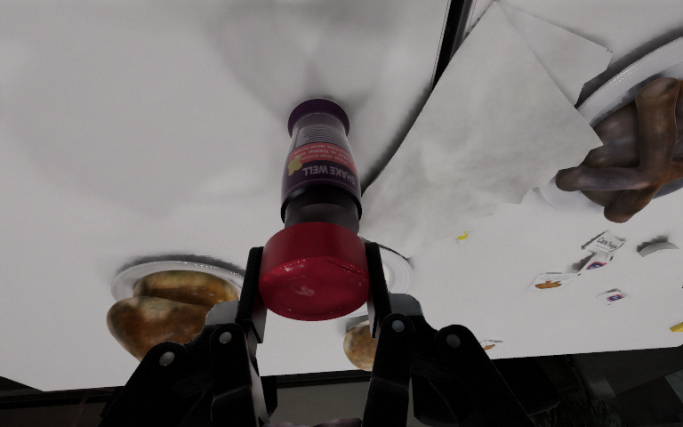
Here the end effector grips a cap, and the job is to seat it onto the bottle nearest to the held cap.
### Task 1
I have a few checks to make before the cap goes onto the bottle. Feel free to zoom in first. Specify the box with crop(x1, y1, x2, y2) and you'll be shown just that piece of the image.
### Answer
crop(220, 110, 430, 320)
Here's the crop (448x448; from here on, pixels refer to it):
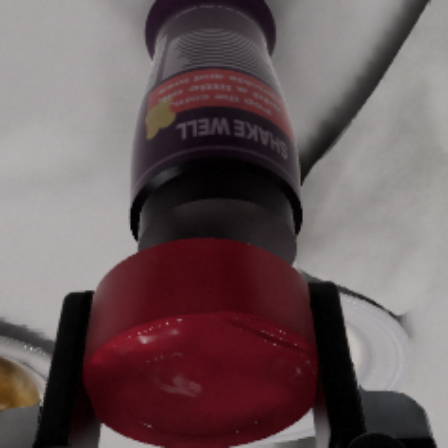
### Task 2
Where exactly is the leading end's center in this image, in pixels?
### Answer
[203, 314]
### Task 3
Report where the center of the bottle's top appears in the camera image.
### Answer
[217, 254]
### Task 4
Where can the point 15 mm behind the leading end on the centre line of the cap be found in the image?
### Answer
[203, 371]
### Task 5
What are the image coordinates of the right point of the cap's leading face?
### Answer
[312, 310]
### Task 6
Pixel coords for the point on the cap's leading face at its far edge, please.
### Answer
[205, 375]
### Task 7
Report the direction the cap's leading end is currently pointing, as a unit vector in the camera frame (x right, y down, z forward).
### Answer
[-0.07, -0.69, 0.72]
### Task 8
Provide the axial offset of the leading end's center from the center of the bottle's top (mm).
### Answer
26.0
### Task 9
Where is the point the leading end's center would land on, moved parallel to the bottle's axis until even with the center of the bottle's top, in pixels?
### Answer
[202, 228]
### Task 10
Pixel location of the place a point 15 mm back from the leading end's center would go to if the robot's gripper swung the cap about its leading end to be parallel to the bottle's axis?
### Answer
[204, 373]
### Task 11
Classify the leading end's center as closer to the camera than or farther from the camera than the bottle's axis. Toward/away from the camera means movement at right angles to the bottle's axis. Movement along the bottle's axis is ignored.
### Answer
closer
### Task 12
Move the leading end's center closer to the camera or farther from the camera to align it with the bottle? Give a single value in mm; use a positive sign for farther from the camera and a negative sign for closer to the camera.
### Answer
10.4
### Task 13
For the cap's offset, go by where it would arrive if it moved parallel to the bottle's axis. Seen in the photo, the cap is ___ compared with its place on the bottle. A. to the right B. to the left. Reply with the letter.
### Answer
B
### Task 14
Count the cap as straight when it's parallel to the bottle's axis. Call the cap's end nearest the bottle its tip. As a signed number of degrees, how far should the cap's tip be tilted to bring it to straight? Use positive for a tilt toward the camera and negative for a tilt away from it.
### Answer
+3.3°
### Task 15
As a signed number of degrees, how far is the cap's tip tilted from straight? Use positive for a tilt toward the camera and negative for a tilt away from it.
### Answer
-3.3°
